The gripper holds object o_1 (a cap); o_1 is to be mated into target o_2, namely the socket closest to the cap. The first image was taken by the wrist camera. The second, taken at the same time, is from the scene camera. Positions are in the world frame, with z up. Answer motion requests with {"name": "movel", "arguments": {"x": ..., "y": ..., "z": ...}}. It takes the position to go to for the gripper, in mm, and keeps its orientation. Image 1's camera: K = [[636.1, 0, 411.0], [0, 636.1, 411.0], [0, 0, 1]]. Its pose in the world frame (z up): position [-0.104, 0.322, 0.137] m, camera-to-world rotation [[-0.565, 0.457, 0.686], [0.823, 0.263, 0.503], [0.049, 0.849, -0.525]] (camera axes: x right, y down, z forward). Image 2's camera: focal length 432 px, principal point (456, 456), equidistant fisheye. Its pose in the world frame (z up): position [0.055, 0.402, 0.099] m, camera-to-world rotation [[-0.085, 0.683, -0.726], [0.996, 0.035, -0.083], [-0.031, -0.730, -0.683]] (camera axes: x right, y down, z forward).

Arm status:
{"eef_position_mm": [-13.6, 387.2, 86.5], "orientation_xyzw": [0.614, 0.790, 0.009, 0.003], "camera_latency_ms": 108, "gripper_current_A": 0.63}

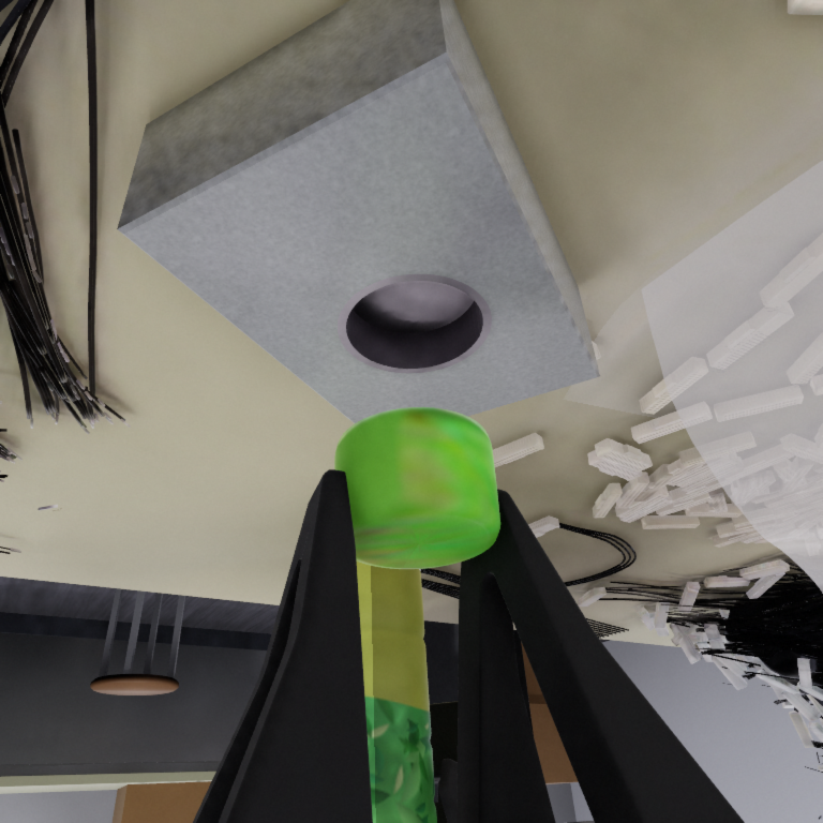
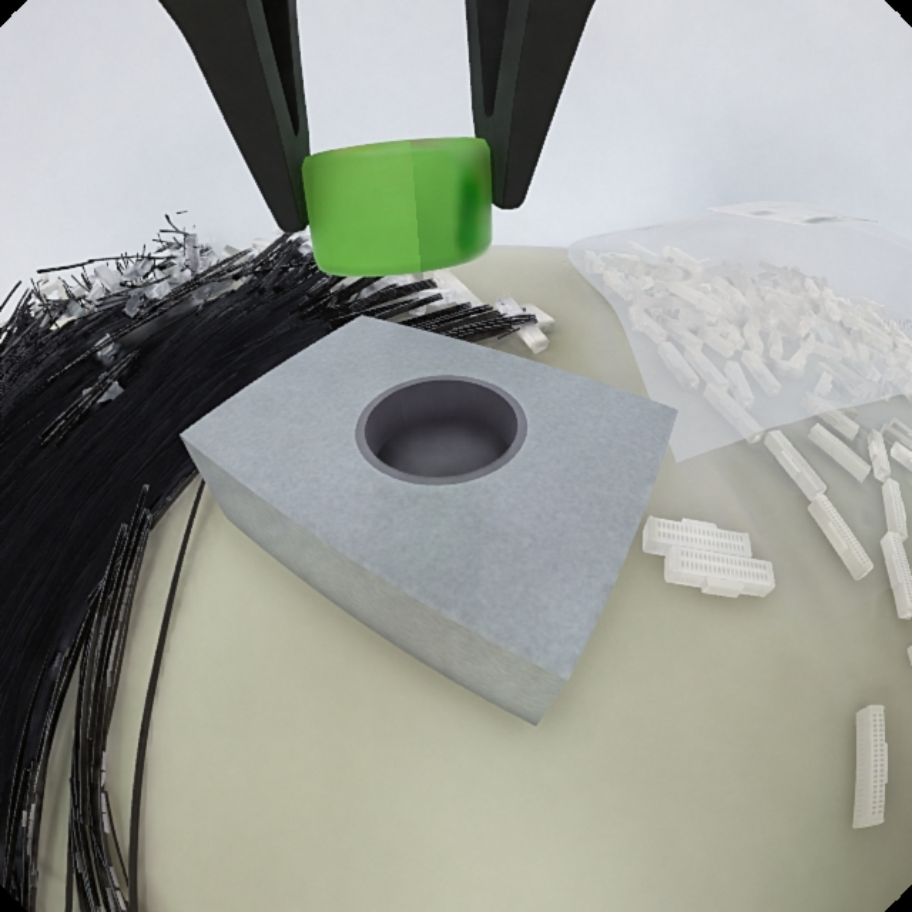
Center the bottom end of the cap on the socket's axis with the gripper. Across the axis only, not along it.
{"name": "movel", "arguments": {"x": -10.0, "y": 392.2, "z": 86.5}}
